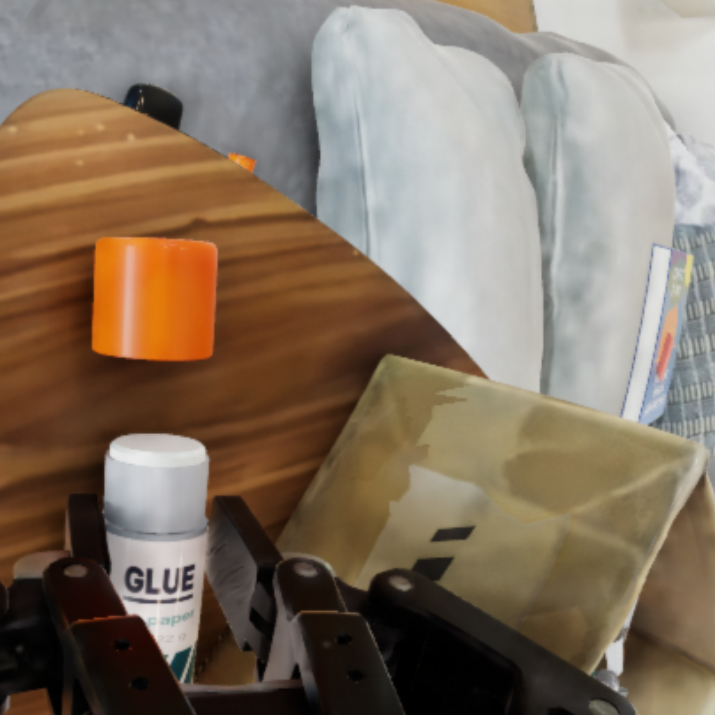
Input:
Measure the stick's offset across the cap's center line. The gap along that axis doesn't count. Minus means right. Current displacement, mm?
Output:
-2 mm
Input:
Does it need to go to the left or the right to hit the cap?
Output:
left
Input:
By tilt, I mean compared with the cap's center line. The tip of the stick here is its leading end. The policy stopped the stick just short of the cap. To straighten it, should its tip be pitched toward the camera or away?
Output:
Its tip should be pitched toward the camera.
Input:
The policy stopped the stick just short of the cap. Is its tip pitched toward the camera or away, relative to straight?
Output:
Its tip is pitched away from the camera.
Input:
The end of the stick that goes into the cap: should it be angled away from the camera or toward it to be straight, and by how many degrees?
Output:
Toward the camera, 2°
